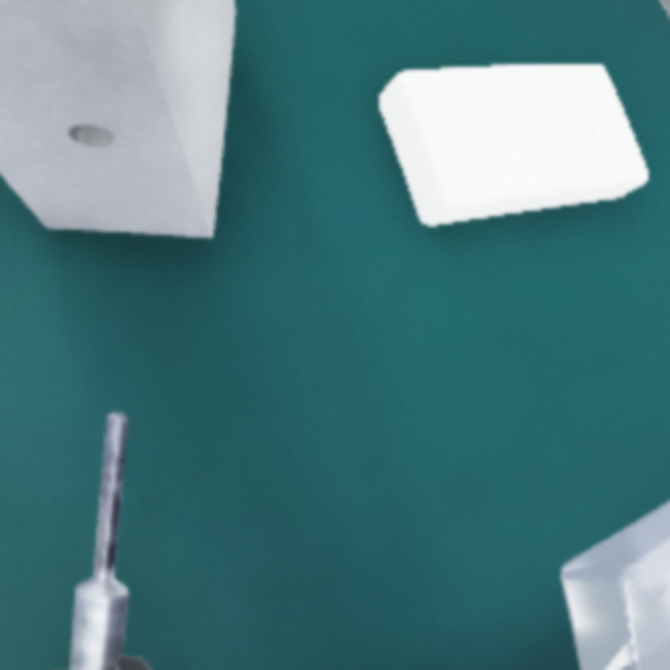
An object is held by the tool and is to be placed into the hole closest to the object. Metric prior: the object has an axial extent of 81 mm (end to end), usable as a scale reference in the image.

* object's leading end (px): (118,413)
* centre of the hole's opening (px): (91,135)
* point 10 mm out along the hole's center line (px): (80,204)
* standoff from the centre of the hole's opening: 37.0 mm
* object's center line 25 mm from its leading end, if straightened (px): (80,650)
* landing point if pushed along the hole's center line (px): (163,99)

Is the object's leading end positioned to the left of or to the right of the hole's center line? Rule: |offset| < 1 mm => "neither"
right

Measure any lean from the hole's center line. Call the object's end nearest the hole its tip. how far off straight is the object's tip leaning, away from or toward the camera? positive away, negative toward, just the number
-11°

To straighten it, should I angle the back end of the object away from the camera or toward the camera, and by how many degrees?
Toward the camera, 11 degrees

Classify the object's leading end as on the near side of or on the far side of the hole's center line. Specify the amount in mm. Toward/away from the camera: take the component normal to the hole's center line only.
near side, 12.5 mm

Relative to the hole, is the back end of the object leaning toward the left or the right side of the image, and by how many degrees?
Toward the right side, 4 degrees

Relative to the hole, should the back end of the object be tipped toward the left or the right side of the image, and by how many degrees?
Toward the left side, 4 degrees
